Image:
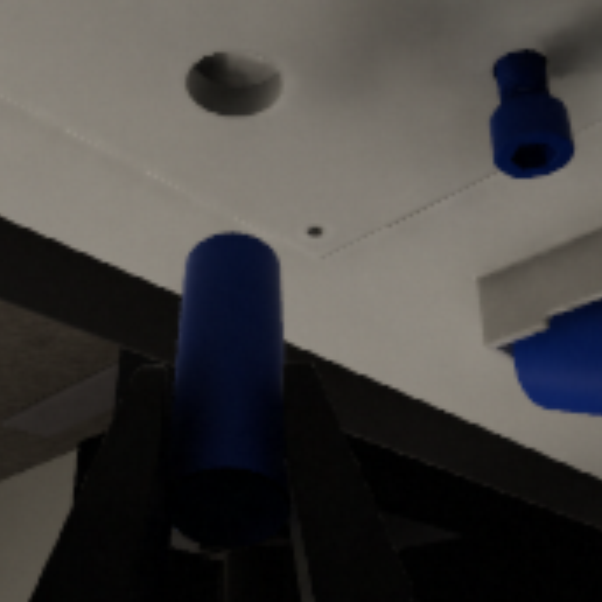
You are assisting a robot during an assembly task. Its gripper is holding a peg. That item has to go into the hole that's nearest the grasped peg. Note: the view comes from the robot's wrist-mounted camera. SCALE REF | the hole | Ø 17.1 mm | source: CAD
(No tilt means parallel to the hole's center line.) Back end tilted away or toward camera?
toward
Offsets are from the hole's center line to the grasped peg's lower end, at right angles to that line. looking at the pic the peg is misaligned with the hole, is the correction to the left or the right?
to the left
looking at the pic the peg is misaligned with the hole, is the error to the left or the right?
to the right
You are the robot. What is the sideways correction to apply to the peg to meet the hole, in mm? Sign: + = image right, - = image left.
-1.1 mm
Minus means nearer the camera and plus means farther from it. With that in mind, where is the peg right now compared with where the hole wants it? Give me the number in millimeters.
+7.7 mm
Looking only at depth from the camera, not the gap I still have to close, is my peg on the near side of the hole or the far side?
It's on the far side.
